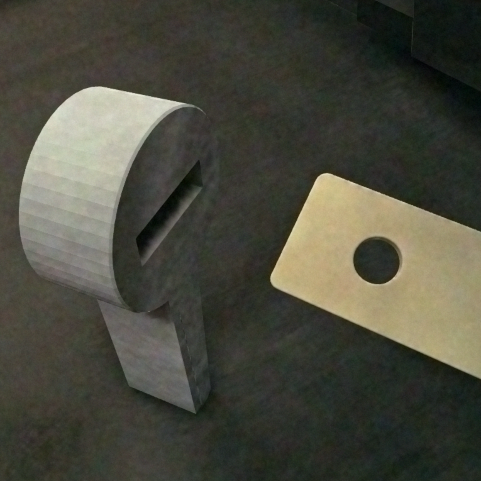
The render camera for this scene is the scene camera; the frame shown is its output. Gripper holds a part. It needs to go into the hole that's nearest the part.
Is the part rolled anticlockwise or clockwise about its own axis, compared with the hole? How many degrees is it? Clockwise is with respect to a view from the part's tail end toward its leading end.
anticlockwise, 39°
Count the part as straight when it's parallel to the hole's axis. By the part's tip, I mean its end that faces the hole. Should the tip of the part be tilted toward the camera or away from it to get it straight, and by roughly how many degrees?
Away from the camera, 12°
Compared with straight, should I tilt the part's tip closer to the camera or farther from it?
Farther from the camera.
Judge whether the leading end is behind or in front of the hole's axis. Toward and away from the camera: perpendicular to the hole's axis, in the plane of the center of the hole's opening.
behind
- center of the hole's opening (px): (171, 211)
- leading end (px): (292, 228)
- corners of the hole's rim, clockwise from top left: (199, 158), (203, 187), (142, 267), (135, 238)
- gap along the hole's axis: 29.0 mm
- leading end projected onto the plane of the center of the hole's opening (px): (177, 197)
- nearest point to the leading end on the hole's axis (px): (286, 243)
